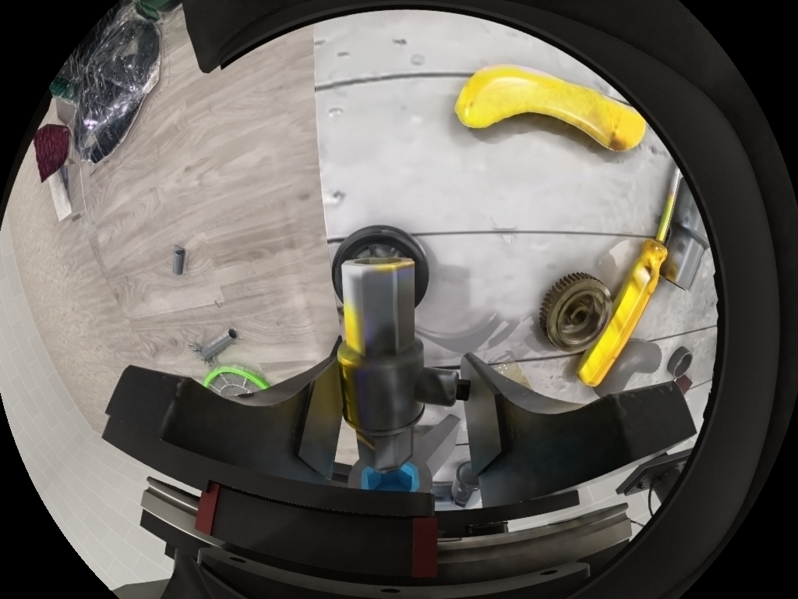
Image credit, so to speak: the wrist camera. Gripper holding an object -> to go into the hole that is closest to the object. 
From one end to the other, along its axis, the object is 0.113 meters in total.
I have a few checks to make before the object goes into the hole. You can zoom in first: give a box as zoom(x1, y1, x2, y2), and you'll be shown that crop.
zoom(210, 230, 550, 570)
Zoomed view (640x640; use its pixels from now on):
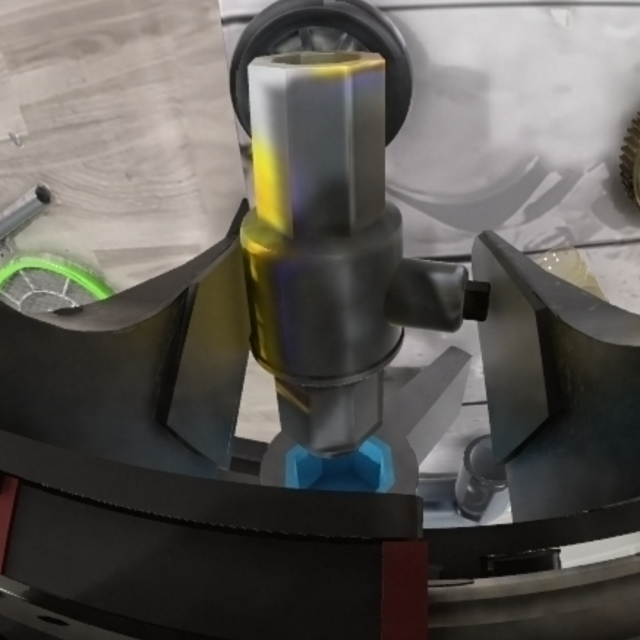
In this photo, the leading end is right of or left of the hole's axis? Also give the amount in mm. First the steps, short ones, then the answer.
Leading end at (332, 433), hole at (339, 468)
Gap along the axis ≈ 27.1 mm
Pushed straight in, it lands at (334, 475)
Its miss has a component of 5.3 px left
Scale that way ≈ 2.89 px/mm
Offset = 5.3 / 2.89 = 1.8 mm
Final answer: Left, 1.8 mm
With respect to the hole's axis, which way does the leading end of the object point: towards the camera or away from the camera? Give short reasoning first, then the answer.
Leading end at (332, 433)
50 mm back along its center line: (325, 301)
If it were straight, that would be at (328, 319)
The difference has a component of 19.1 px away from the camera
At about 2.54 px/mm, that's 19.1 / 2.54 = 7.5 mm
Its rear end leans asin(7.5 / 50) = 9° that way, so its leading end points towards the camera
Final answer: Towards
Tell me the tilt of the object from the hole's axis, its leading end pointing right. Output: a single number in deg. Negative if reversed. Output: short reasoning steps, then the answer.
Leading end at (332, 433)
50 mm back along its center line: (325, 301)
If it were straight, that would be at (328, 319)
The difference has a component of 2.8 px left
At about 3.89 px/mm, that's 2.8 / 3.89 = 0.7 mm
Its rear end leans asin(0.7 / 50) = 1° that way, so its leading end points right
Final answer: 1
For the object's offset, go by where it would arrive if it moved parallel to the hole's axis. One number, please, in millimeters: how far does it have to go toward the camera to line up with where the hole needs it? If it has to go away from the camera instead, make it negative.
-2.8 mm
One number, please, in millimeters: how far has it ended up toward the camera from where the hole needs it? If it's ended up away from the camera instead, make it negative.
+2.8 mm
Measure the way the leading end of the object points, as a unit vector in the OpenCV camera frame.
[0.01, 0.97, 0.23]
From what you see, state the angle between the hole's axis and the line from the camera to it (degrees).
31 deg
